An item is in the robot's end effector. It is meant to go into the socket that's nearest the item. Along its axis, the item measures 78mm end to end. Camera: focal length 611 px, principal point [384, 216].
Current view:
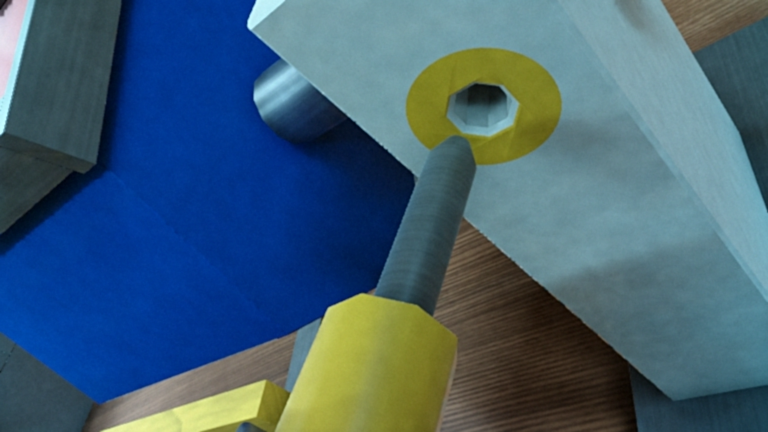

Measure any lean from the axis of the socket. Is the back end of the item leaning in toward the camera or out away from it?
toward

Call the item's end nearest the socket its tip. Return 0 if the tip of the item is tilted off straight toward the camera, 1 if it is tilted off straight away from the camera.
1

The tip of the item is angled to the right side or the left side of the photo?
It is angled to the right side.

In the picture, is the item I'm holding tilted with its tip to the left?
No

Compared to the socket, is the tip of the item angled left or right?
Right.

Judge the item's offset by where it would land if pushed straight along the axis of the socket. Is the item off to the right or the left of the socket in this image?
The left

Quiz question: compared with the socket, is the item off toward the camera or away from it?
Toward it

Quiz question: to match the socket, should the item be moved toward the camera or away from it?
Away from it
